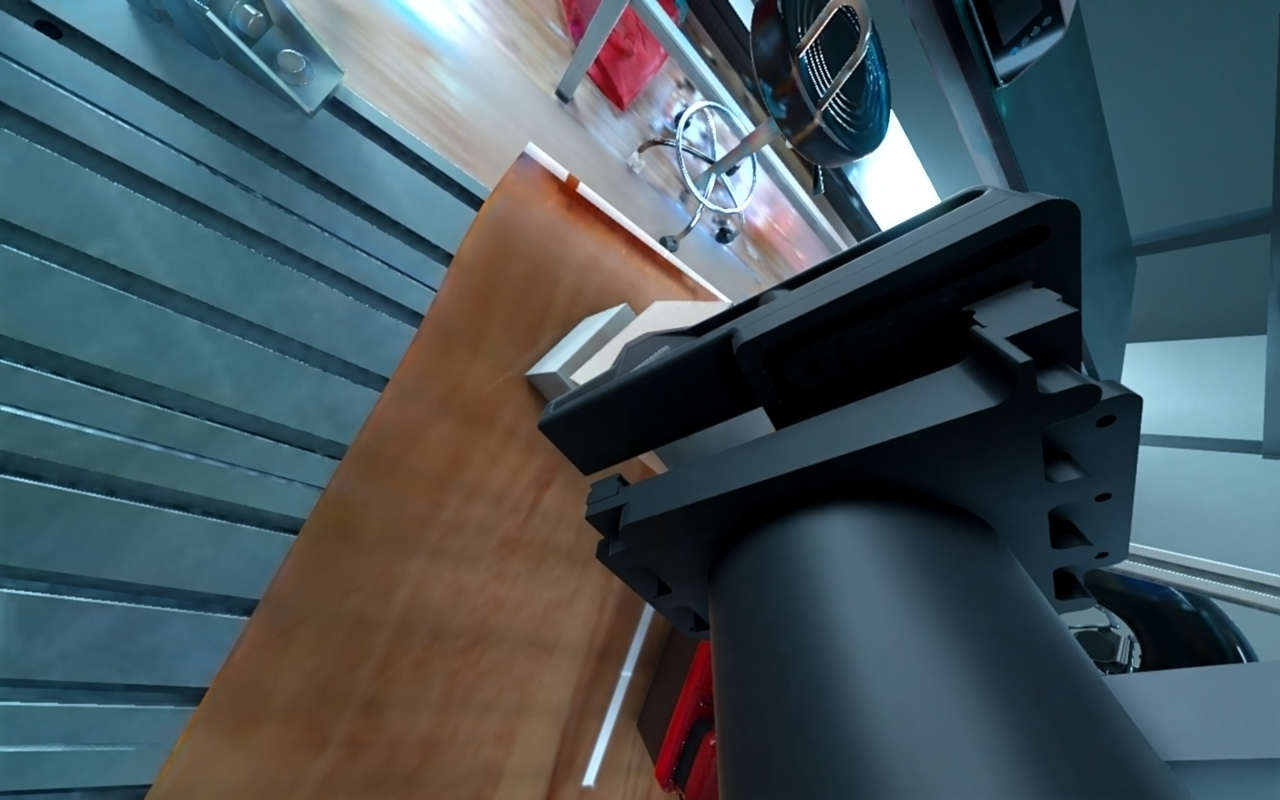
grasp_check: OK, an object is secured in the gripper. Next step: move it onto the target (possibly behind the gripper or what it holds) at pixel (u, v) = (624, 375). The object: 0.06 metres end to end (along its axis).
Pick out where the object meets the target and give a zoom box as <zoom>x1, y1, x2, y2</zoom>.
<zoom>500, 280, 750, 530</zoom>
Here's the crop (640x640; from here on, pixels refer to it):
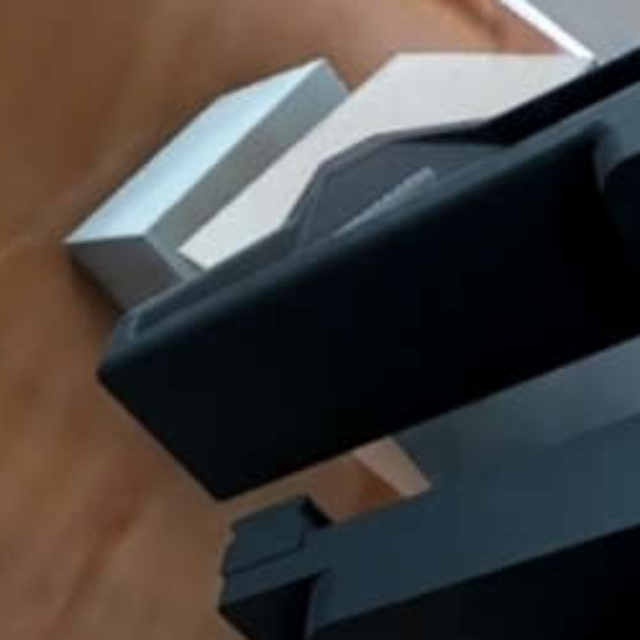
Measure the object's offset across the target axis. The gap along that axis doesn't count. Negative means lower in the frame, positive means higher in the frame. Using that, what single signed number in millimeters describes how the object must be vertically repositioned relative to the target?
+4 mm
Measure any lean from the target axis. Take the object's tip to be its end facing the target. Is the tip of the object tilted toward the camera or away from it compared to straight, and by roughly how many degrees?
Away from the camera, 6°
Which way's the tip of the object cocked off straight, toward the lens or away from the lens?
Away
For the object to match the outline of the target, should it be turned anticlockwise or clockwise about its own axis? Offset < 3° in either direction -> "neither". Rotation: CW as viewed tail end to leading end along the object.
neither
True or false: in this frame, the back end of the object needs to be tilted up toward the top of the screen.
True
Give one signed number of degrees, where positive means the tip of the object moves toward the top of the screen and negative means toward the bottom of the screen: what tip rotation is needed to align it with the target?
-11
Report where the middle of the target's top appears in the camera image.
(319, 244)
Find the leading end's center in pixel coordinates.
(372, 259)
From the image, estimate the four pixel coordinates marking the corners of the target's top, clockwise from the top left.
(138, 233), (323, 55), (468, 252), (315, 431)
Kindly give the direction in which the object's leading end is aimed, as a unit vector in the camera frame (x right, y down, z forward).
[-0.44, -0.23, 0.87]
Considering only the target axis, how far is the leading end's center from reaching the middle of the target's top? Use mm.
22 mm
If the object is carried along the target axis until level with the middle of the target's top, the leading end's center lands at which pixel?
(319, 261)
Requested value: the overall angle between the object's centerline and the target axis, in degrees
13°
